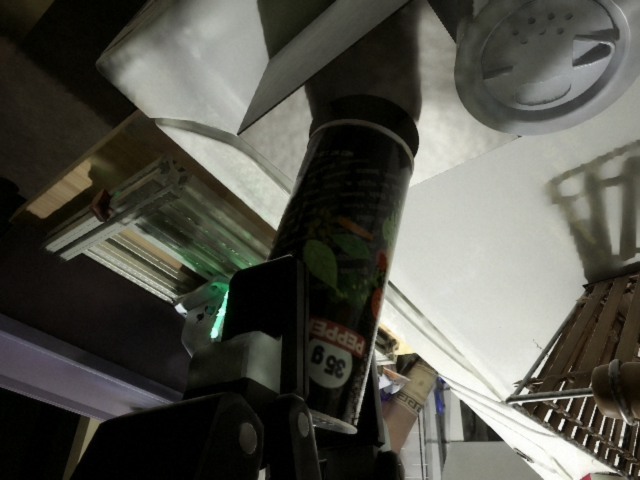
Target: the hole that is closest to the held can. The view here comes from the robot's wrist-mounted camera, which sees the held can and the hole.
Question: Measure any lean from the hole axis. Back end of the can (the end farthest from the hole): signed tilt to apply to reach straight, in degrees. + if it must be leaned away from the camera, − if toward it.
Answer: -9°
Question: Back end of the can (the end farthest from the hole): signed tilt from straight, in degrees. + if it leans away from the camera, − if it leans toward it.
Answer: 9°
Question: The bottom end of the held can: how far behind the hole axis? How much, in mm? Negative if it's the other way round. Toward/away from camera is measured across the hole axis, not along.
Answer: -2.5
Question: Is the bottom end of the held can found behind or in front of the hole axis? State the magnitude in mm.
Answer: In front, 2.5 mm
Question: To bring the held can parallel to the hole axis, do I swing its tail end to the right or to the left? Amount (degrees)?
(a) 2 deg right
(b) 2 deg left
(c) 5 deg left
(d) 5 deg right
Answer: d
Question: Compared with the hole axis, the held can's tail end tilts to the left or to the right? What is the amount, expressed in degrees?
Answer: Left, 5 deg
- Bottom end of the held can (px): (360, 158)
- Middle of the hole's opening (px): (362, 142)
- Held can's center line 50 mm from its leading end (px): (325, 277)
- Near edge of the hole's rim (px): (371, 95)
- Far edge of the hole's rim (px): (356, 180)
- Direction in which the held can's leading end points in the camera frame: [0.27, -0.85, 0.45]
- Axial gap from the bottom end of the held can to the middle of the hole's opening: 12.0 mm
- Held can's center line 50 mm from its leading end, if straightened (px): (341, 269)
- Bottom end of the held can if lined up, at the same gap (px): (359, 163)
